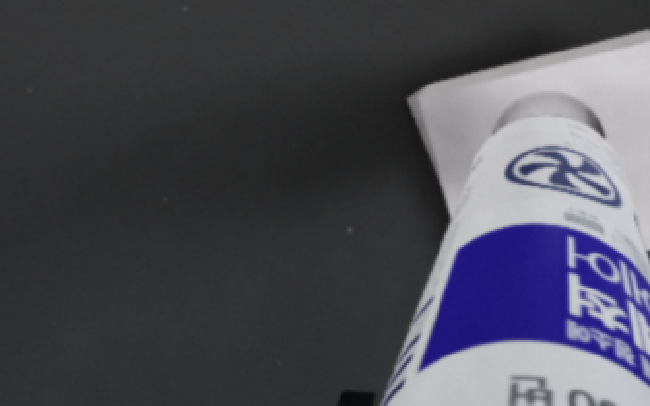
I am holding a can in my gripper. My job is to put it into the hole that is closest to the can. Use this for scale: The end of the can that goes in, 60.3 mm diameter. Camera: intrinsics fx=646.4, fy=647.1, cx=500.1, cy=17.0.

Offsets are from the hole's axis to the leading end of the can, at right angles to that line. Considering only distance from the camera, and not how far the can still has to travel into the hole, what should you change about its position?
Move it farther from the camera
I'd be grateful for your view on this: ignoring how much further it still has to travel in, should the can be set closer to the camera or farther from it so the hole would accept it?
farther
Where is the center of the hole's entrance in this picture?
[548, 148]
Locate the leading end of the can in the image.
[547, 187]
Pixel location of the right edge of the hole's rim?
[607, 151]
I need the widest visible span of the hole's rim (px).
117 px
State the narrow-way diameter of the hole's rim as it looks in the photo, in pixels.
112 px
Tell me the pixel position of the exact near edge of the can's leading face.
[550, 113]
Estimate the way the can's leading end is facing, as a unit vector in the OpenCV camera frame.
[0.09, -0.13, 0.99]
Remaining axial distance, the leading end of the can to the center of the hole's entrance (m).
Hard to tell at this size: about 0.0760 to 0.1120 m. A closer look would settle it.
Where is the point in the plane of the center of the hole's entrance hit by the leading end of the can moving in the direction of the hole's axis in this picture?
[549, 122]
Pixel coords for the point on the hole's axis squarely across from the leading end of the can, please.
[545, 222]
